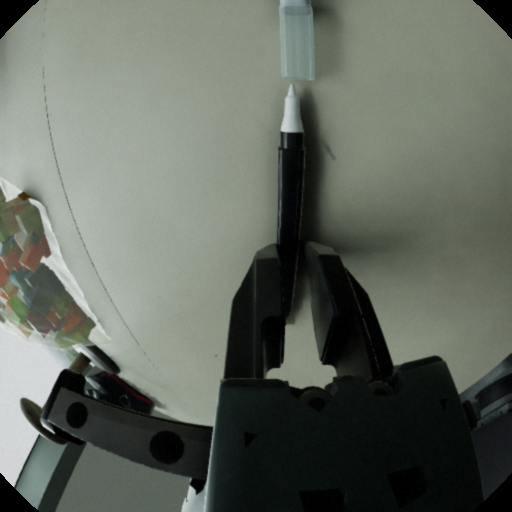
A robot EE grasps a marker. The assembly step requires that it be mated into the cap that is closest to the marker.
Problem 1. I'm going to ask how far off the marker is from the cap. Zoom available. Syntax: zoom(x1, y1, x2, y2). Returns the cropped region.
zoom(240, 50, 340, 150)
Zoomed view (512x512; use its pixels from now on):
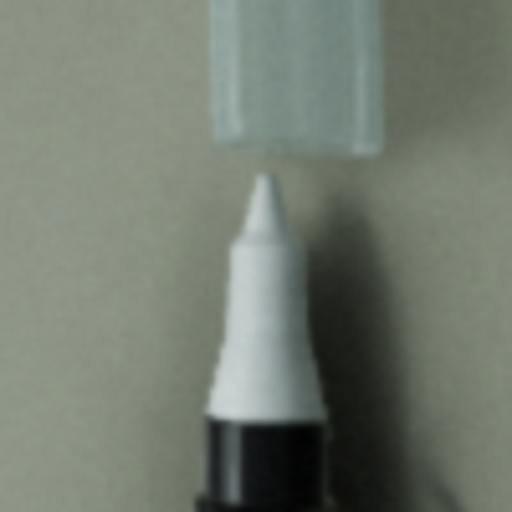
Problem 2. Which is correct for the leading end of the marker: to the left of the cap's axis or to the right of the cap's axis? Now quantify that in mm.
Left, 2.1 mm
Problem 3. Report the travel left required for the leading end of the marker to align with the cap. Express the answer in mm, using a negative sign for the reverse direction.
-2.1
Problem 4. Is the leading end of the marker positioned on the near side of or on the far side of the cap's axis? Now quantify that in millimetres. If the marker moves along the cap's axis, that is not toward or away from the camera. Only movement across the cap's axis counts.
Can't tell exactly from this view: somewhere between 4.0 mm to the near side and 9.0 mm to the far side. A closer look or another angle would help.
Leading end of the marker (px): (267, 171)
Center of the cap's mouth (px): (300, 146)
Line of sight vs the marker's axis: 85°
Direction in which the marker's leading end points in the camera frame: [-0.03, -0.79, -0.61]
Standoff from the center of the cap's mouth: 1.7 mm
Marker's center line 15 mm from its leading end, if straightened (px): (268, 382)
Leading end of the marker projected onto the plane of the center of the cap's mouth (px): (267, 148)
